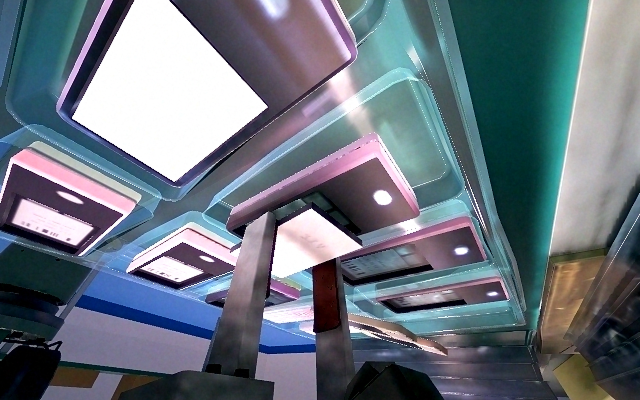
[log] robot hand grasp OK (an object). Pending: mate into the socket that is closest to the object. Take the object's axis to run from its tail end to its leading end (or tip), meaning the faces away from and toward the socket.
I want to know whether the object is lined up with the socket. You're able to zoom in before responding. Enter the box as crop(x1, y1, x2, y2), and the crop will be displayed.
crop(170, 150, 380, 360)
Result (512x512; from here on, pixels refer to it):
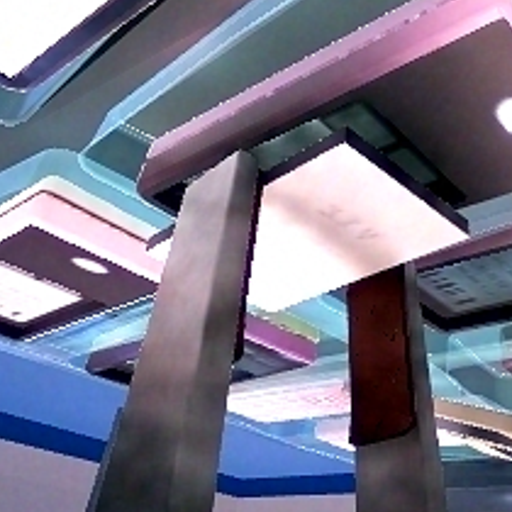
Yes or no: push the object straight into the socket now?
No. Twist the object 5° clockwise, as seen from its tail end. Then push it straight in.
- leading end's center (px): [302, 228]
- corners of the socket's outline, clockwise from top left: [147, 196], [364, 94], [471, 199], [266, 265]
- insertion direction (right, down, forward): [0.06, -0.75, 0.66]
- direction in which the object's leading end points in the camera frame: [0.05, -0.73, 0.68]
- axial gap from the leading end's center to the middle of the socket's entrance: 9 mm
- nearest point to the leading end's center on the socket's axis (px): [300, 229]
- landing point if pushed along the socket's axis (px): [307, 197]
